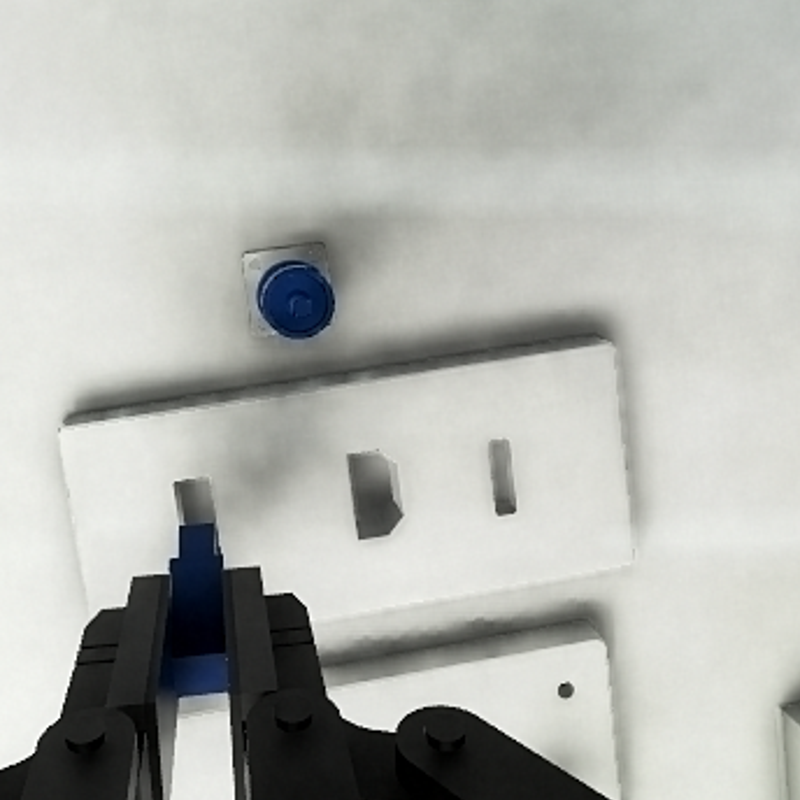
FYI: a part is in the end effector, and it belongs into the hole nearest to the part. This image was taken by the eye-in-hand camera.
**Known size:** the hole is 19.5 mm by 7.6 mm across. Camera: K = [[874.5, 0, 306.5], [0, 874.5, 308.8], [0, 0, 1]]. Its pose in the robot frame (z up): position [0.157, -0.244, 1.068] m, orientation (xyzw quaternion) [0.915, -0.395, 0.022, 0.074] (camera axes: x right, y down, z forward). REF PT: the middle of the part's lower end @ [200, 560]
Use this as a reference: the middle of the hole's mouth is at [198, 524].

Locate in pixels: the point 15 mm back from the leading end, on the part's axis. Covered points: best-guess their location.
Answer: [200, 622]
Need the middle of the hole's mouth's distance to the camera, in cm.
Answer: 18.6 cm
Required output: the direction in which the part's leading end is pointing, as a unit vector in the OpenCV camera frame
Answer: [-0.11, -0.47, 0.87]
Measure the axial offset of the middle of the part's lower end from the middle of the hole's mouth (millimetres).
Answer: 13.9
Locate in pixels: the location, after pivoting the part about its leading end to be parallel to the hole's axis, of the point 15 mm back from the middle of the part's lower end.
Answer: [198, 595]
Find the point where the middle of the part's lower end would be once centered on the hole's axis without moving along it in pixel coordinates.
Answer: [196, 550]
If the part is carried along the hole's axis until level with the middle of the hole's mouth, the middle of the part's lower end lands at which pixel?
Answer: [201, 533]
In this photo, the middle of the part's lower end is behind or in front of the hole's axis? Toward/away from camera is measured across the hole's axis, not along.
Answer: Behind
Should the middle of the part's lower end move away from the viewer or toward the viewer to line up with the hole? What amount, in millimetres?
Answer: 1.8 mm toward
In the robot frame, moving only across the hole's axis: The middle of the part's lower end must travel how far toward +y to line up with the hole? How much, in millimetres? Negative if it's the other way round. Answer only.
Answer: 1.8
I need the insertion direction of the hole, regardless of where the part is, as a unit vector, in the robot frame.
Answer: [0.00, 0.00, -1.00]
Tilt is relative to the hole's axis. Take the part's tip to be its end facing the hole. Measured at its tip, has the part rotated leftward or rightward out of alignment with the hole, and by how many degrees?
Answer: Leftward, 3°
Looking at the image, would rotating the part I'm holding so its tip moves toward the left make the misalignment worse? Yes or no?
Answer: Yes
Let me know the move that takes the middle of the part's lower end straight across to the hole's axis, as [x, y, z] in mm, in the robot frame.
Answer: [0.9, 1.8, 0.0]
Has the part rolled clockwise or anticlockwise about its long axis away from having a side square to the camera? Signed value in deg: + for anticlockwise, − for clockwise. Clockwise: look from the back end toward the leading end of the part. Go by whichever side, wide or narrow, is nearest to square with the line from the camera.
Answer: 4
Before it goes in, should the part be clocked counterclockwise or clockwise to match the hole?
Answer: counterclockwise
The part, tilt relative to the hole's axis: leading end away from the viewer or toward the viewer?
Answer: Toward
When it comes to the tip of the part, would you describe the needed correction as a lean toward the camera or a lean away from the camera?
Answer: Away
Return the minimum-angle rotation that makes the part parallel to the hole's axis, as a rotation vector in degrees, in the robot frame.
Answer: [-16, 15, 0]
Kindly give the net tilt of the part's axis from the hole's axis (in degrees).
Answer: 22
